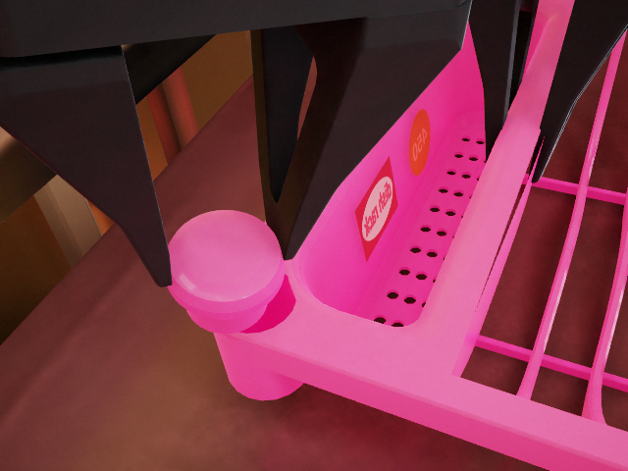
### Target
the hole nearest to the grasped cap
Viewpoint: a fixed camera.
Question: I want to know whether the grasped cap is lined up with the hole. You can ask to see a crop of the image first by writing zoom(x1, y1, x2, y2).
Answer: zoom(150, 200, 370, 420)
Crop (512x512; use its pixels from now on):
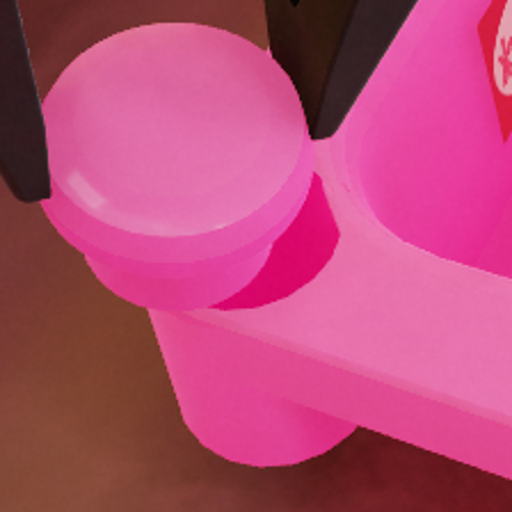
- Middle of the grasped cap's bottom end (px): (178, 225)
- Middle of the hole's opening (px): (245, 230)
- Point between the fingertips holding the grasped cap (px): (167, 130)
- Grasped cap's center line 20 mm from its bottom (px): (173, 124)
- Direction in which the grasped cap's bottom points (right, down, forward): [-0.08, 0.60, 0.80]
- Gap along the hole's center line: 0.0090 m
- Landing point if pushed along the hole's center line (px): (192, 274)
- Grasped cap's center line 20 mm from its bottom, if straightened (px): (143, 102)
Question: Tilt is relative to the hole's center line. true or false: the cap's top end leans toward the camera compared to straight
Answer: true
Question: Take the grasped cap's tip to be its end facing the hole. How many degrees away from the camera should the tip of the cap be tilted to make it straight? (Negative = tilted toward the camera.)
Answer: -11°
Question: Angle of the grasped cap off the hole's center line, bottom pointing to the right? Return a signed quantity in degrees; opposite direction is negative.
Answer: -7
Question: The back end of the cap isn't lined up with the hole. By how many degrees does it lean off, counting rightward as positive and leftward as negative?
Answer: +7°
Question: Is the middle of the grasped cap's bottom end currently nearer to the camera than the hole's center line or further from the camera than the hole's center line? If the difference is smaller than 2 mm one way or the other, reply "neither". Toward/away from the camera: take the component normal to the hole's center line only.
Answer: Nearer
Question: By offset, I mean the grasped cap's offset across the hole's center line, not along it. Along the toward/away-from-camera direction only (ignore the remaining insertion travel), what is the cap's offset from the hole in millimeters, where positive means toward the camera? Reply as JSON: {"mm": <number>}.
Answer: {"mm": 4.4}
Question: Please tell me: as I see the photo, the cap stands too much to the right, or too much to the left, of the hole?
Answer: Too much to the left
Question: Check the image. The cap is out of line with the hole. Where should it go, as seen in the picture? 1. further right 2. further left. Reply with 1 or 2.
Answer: 1
